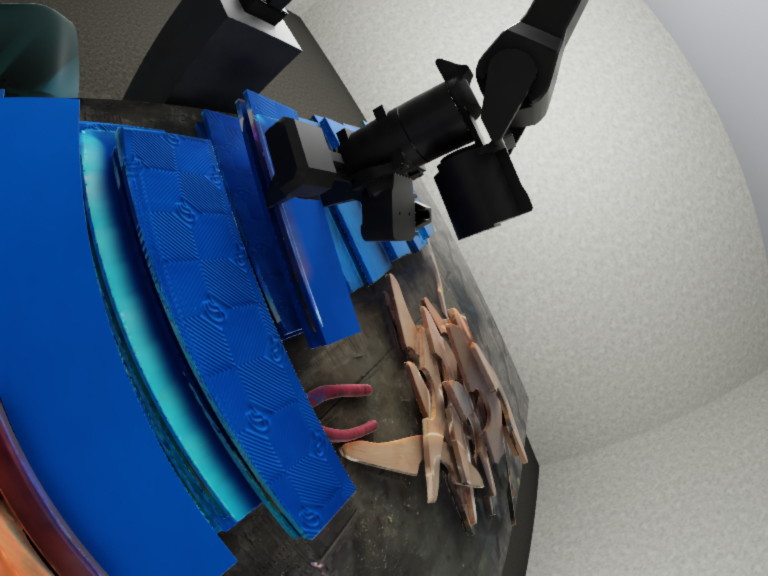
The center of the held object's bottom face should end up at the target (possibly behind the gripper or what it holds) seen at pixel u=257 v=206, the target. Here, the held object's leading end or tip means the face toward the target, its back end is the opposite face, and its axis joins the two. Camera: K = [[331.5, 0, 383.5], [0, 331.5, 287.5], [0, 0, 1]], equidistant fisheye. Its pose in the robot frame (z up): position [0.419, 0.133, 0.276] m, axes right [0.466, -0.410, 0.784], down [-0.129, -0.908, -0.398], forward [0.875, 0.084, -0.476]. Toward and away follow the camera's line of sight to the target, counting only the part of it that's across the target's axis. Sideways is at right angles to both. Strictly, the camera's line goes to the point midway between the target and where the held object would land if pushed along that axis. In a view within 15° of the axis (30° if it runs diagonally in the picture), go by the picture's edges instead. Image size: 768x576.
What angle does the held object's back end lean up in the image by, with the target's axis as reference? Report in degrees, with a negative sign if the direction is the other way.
-6.0
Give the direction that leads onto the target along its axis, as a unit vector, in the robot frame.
[0.00, 0.00, -1.00]
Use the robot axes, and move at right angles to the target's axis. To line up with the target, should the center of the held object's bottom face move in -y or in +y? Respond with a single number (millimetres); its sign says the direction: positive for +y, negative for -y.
26.5
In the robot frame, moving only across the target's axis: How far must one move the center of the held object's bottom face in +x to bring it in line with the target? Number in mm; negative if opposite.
-9.7
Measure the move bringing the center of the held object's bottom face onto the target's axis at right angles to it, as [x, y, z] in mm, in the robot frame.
[-9.7, 26.5, 0.0]
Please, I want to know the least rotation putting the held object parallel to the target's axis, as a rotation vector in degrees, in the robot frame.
[-7, 0, 0]
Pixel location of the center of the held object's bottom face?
(284, 214)
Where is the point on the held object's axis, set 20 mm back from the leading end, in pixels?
(297, 206)
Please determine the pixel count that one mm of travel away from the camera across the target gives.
0.6
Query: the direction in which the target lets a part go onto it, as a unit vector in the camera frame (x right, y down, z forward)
[-0.78, 0.40, 0.48]
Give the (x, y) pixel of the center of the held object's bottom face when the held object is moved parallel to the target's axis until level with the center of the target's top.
(270, 226)
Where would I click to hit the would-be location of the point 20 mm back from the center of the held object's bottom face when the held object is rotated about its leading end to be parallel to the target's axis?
(296, 204)
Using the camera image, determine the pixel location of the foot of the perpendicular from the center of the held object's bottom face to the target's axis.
(270, 193)
